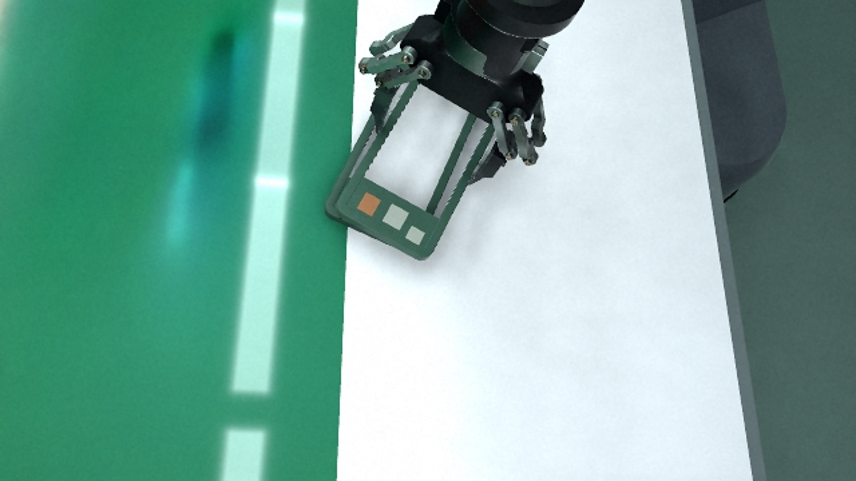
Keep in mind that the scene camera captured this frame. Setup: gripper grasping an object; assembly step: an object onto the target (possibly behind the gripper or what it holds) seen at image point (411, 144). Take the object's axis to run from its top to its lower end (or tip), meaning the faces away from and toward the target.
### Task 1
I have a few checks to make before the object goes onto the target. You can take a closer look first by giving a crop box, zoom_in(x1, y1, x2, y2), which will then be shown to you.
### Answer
zoom_in(230, 0, 620, 390)
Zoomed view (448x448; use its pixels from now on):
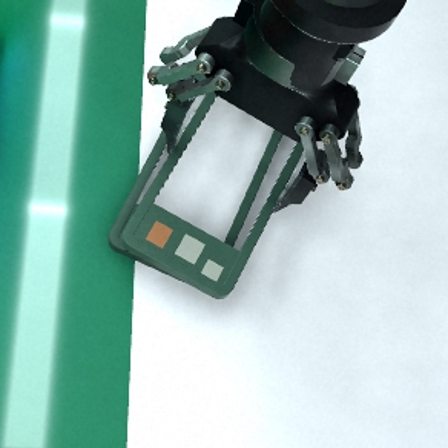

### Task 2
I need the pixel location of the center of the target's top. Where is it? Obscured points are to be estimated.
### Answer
(207,166)

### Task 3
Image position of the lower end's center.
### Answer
(225,175)

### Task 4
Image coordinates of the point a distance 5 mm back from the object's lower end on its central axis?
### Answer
(227,172)

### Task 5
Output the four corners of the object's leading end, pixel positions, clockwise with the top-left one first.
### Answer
(226,62), (321,116), (224,304), (115,244)

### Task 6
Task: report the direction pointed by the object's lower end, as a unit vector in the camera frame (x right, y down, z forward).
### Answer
[-0.26, 0.37, 0.89]

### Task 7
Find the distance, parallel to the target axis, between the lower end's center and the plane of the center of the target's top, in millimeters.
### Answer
12 mm

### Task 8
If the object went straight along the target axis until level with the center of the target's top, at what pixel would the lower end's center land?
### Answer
(222,184)

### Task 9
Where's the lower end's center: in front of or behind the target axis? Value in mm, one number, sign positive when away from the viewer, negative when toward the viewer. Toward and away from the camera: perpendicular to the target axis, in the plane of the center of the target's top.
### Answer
-9

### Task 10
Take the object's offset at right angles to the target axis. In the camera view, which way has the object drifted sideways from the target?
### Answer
To the right

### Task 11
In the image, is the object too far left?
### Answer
No

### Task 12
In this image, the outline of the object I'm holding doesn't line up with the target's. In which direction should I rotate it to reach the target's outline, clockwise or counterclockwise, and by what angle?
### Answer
Counterclockwise, 4°.

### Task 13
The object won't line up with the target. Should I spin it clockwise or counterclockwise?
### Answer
Spin it 4° counterclockwise.

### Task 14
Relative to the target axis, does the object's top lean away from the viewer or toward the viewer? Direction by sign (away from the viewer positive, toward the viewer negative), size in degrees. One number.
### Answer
+1

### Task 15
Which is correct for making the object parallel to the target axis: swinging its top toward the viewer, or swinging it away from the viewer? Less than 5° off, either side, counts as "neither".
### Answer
neither

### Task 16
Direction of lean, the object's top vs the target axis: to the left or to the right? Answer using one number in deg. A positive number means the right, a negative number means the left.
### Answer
+3

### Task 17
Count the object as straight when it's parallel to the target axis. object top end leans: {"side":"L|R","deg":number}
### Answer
{"side":"R","deg":3}
